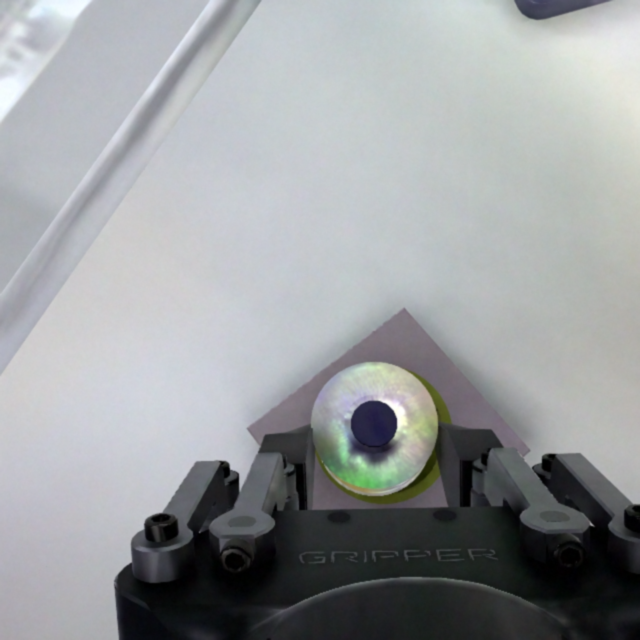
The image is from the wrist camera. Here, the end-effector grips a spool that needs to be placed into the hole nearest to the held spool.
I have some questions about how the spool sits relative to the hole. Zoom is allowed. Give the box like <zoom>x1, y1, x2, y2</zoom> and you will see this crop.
<zoom>240, 250, 510, 520</zoom>
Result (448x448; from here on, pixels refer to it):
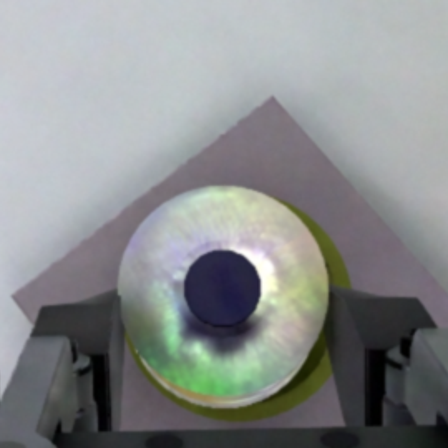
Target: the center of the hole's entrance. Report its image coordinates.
(236, 302)
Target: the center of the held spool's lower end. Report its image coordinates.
(222, 312)
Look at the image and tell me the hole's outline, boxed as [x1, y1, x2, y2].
[135, 204, 337, 405]
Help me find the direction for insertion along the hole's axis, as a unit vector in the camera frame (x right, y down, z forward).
[0.06, 0.33, 0.94]
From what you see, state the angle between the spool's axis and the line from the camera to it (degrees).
9°
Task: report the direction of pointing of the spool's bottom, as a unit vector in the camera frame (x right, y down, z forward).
[0.07, 0.31, 0.95]
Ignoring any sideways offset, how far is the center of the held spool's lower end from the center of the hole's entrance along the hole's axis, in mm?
Hard to tell when looking along the axis: probably 5 to 32 mm. A look from the side would settle it.
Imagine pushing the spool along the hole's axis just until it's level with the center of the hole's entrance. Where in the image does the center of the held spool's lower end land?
(221, 319)
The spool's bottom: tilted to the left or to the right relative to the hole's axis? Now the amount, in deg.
0°
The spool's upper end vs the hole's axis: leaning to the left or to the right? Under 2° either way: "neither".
neither
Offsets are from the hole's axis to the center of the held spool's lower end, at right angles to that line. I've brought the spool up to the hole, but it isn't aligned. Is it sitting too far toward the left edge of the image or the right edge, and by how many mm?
The left edge, 3 mm
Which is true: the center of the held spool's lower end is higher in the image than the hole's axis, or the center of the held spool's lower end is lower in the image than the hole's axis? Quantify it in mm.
lower, 4 mm
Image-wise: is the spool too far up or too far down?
Too far down
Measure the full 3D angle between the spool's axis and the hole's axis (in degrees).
1°
